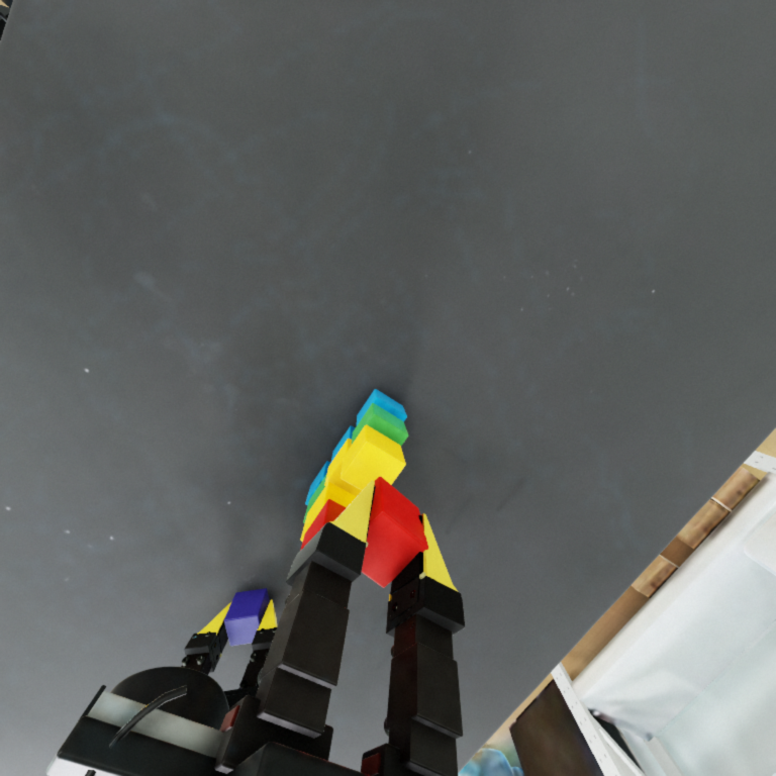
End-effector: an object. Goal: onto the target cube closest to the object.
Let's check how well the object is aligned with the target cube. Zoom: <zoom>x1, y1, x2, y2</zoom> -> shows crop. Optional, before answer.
<zoom>280, 400, 450, 570</zoom>
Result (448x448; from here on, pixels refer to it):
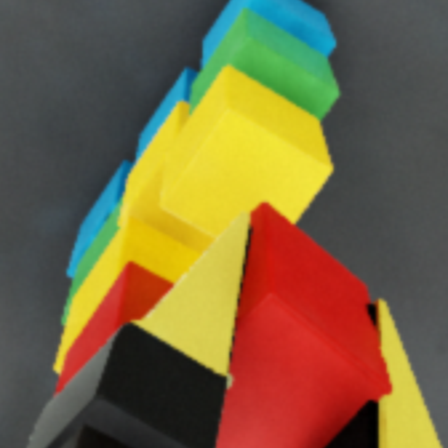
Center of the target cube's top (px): [246, 189]
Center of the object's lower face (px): [265, 289]
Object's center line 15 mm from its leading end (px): [268, 340]
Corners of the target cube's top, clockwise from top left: [227, 105], [335, 169], [264, 268], [156, 208]
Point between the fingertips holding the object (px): [280, 289]
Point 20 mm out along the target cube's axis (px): [249, 235]
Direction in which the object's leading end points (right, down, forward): [-0.07, -0.26, 0.96]
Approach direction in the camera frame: [-0.08, -0.23, 0.97]
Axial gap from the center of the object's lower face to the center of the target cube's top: 28.2 mm
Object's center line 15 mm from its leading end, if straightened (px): [269, 337]
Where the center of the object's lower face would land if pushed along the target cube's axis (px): [258, 218]
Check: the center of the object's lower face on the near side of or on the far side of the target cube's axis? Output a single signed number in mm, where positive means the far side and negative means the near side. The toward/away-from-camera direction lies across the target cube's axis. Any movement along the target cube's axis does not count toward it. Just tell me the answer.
7.8
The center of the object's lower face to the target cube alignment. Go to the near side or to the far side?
Near side
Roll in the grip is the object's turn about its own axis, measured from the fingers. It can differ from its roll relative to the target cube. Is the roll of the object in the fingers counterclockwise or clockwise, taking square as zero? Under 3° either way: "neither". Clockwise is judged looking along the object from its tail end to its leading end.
Clockwise
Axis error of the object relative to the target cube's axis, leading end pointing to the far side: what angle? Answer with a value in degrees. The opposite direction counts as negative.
-1.9
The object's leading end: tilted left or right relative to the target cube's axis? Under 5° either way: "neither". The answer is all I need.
neither
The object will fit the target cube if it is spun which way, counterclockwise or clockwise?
counterclockwise
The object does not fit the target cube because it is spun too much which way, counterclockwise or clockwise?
clockwise
